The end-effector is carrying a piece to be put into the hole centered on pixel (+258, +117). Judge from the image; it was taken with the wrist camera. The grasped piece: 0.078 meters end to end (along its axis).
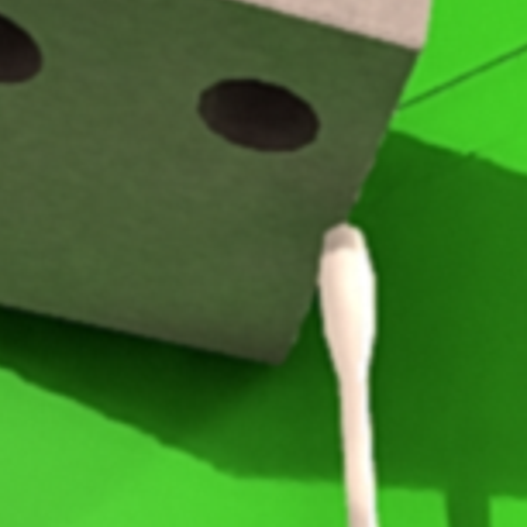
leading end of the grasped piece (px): (342, 224)
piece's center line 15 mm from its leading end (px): (352, 373)
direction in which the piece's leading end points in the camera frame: [-0.08, -0.94, 0.32]
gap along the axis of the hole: 2 mm
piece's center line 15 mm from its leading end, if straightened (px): (319, 371)
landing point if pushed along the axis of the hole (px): (345, 210)
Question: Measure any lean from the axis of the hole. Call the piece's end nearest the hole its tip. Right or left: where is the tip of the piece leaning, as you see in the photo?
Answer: left
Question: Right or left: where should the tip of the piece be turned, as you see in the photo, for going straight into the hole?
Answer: right
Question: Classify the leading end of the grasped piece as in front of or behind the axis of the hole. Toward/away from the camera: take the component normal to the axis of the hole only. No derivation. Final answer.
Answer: behind
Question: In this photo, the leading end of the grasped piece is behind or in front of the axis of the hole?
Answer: behind
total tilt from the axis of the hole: 11°
